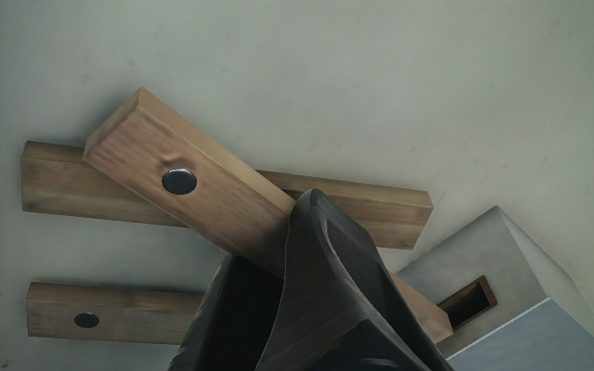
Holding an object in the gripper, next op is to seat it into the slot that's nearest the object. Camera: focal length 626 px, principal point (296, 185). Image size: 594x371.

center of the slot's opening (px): (455, 311)
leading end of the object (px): (425, 337)
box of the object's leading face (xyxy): [397, 313, 454, 362]
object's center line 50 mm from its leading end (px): (308, 259)
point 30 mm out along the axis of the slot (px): (393, 264)
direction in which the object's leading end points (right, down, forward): [0.68, 0.51, 0.53]
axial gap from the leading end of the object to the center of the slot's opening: 0.7 mm
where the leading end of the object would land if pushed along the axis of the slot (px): (426, 338)
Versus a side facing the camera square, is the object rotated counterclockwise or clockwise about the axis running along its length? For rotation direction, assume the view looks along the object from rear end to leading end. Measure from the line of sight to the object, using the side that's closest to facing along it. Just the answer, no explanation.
clockwise
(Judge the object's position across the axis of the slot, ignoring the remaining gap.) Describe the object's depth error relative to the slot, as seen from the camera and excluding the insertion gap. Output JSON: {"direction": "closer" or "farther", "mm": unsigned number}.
{"direction": "farther", "mm": 3.0}
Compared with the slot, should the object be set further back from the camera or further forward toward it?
Further forward
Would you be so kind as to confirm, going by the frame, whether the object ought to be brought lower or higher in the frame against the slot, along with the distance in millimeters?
Higher, 11.3 mm
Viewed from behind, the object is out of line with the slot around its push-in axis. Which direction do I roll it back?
Counterclockwise
